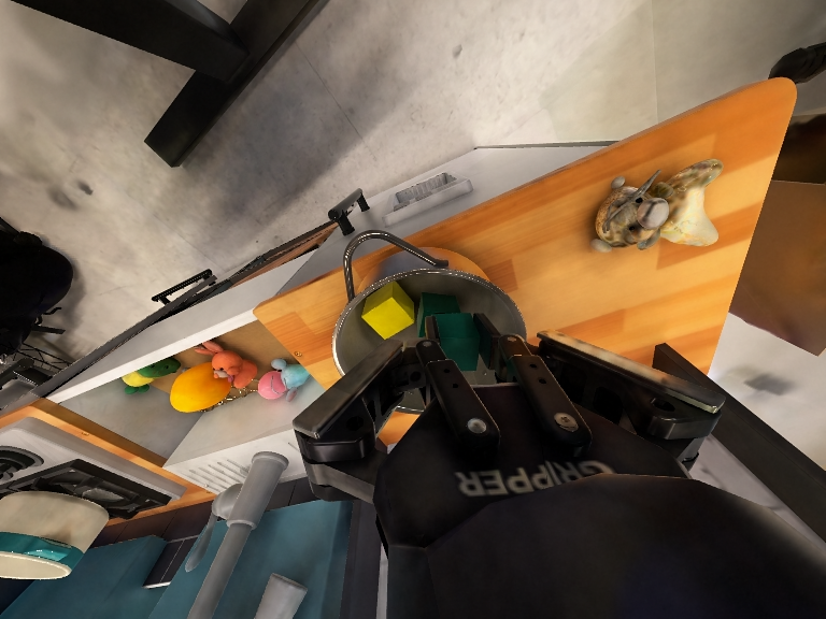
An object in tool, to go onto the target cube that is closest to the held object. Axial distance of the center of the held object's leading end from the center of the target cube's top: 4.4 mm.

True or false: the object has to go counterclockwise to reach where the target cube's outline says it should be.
False.
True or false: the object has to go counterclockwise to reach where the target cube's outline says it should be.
False.
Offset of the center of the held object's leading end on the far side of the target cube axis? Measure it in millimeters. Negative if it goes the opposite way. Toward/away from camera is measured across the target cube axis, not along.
-0.6
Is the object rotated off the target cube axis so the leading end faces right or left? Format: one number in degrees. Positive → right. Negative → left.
-2
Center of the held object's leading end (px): [449, 329]
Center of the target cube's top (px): [439, 328]
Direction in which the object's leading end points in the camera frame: [-0.04, -0.51, 0.86]
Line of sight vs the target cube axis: 38 degrees
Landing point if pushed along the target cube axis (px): [448, 326]
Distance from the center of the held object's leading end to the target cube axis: 7.3 mm
